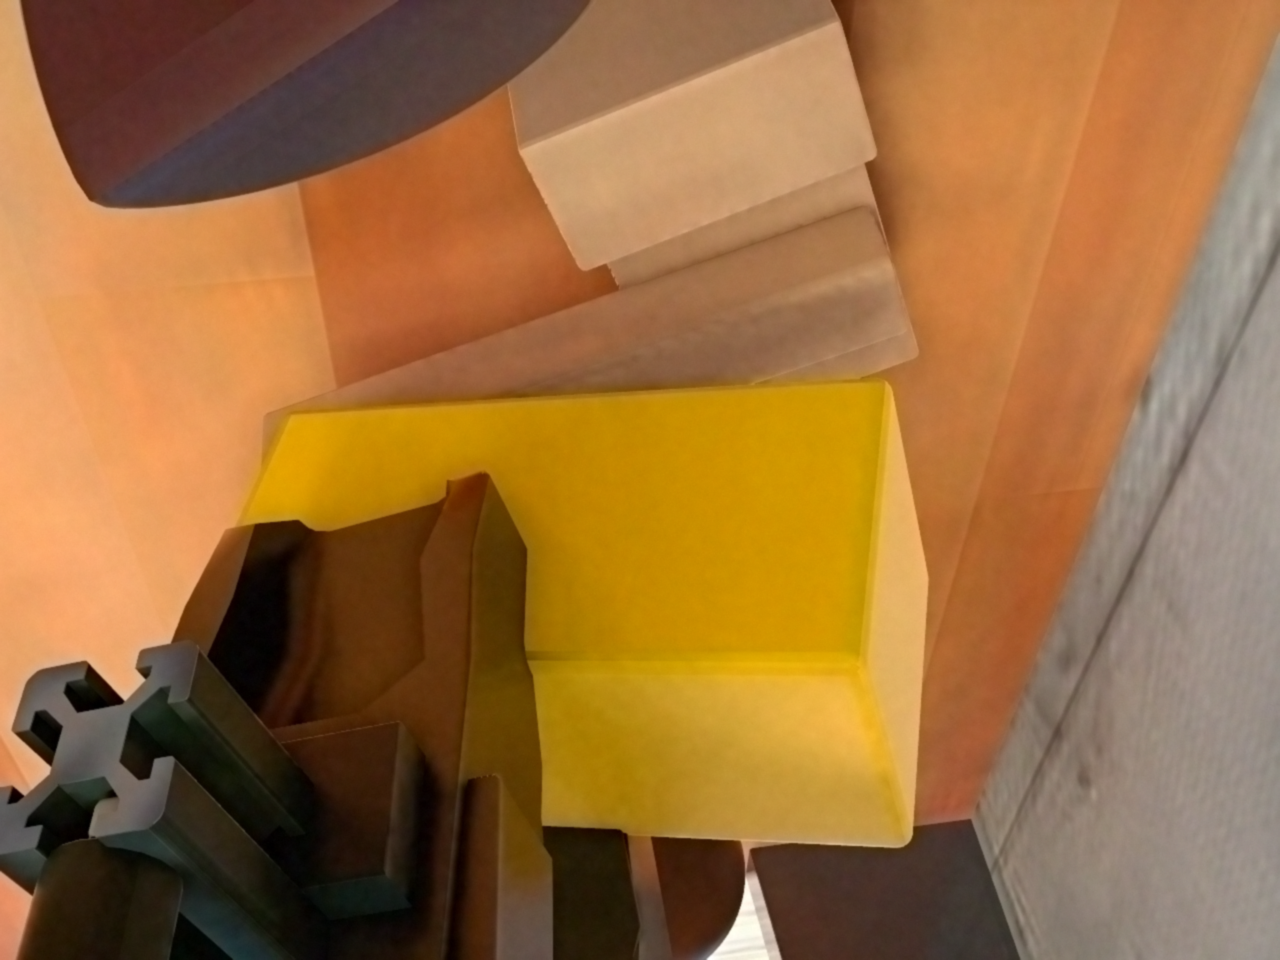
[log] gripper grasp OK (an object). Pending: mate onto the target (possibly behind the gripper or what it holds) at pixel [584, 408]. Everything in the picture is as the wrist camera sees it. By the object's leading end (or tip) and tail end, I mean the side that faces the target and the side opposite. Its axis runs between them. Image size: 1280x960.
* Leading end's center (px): x=609, y=492
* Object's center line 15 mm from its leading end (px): x=578, y=618
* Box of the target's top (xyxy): [258, 259, 913, 540]
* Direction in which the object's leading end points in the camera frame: [0.18, -0.77, 0.62]
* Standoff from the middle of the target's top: 12.1 mm
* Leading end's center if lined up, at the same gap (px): x=600, y=493
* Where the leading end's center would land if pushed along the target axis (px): x=593, y=407

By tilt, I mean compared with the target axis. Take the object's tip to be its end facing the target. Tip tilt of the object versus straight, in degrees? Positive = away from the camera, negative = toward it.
-1.7°

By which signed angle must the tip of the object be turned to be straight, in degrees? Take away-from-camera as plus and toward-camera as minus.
+1.7°

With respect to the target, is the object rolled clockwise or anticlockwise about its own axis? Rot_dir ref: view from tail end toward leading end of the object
Clockwise

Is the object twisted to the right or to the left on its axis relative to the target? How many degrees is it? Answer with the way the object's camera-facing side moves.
2.3 deg right

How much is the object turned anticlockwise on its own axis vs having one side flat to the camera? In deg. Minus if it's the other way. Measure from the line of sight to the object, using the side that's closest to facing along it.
+24.9

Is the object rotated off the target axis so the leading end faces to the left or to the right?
Right

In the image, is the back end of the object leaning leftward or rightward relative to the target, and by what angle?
Leftward, 19.3°

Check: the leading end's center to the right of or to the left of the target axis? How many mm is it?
0.9 mm right

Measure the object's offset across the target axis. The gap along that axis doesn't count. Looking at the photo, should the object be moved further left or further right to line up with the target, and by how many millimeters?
Further left, 0.9 mm
